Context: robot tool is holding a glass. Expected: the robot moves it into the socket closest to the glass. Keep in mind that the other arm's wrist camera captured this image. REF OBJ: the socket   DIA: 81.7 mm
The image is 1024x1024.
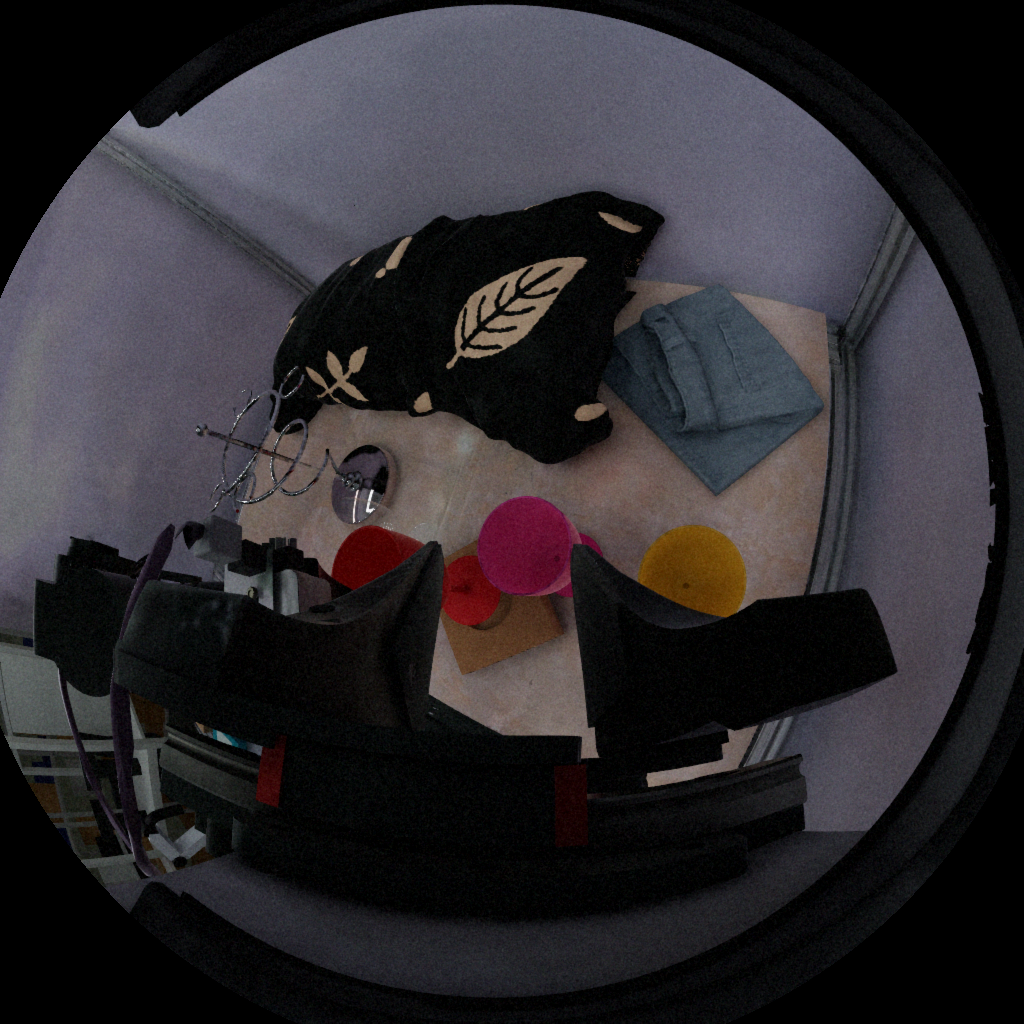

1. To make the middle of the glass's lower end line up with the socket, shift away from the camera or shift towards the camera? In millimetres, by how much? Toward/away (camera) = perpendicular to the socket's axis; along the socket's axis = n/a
5.3 mm away

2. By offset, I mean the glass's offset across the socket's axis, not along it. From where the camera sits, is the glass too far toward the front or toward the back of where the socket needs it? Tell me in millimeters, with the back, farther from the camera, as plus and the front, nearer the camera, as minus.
-5.3 mm
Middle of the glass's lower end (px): (469, 590)
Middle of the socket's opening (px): (481, 597)
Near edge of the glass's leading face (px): (501, 592)
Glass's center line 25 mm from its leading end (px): (457, 589)
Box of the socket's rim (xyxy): [453, 564, 512, 629]
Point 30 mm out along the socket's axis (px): (469, 596)
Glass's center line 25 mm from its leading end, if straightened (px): (457, 589)
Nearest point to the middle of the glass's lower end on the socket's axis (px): (464, 596)
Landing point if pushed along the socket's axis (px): (485, 591)
